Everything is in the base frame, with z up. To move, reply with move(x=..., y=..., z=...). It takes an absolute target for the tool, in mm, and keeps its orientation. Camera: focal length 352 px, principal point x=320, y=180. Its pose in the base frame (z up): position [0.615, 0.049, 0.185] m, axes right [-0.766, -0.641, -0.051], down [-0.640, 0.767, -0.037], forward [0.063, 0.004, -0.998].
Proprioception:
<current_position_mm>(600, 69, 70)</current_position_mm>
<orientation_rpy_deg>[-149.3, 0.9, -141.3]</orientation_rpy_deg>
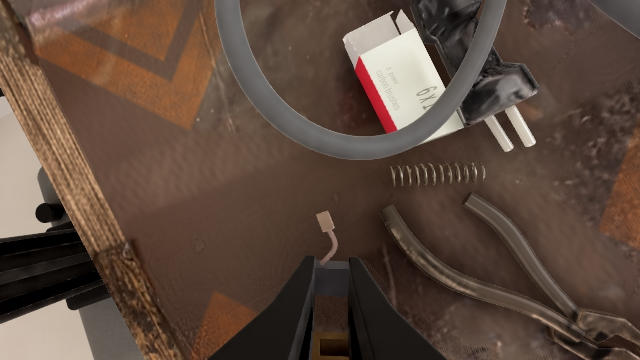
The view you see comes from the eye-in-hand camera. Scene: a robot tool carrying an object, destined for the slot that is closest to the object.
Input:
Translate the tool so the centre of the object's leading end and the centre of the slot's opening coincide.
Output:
move(x=583, y=84, z=59)

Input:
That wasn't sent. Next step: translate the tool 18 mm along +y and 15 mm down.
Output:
move(x=600, y=87, z=55)

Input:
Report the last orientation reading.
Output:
[-149.3, 0.9, -141.3]
